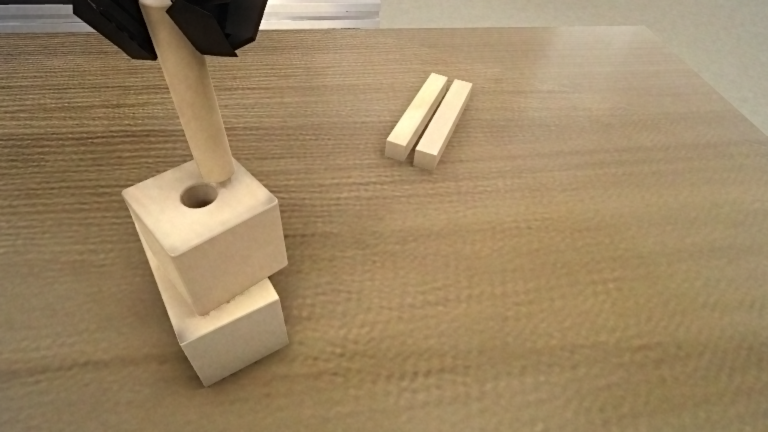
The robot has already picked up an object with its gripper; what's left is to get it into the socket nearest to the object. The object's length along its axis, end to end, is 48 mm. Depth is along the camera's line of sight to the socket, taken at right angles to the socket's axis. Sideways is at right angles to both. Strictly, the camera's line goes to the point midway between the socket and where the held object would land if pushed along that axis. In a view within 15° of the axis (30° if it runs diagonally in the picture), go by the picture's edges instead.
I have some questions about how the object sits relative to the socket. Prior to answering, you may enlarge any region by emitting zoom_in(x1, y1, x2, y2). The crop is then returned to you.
zoom_in(100, 30, 320, 250)
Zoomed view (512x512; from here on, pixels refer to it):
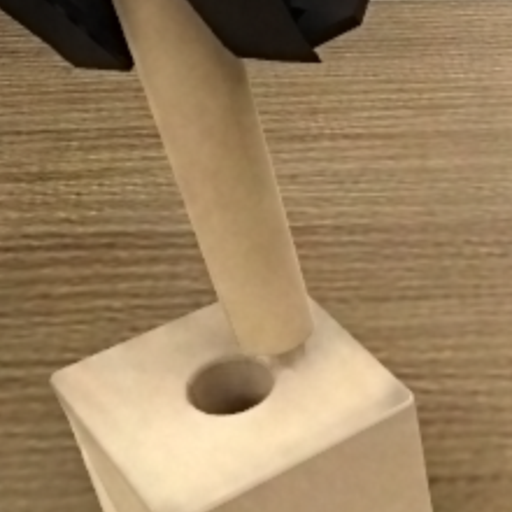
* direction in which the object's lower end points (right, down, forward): [-0.05, 0.66, 0.75]

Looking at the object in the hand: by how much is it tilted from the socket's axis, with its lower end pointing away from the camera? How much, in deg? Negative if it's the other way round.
+1
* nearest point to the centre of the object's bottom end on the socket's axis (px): [225, 369]
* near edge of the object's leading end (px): [283, 356]
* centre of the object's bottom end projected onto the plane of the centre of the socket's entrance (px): [278, 344]

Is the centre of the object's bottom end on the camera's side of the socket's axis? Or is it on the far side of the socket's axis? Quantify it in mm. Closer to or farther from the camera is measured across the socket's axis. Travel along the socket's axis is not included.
far side, 4.4 mm

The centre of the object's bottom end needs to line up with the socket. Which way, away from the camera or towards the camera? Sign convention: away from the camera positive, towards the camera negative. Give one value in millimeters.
-4.4
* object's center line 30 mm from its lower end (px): [203, 102]

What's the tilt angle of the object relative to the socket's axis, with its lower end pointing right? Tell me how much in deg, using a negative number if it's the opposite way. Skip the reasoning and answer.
+1

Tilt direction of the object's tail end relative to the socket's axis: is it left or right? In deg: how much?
left, 1°
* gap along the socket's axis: 2.2 mm
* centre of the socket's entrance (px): [230, 382]
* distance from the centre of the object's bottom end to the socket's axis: 7.7 mm
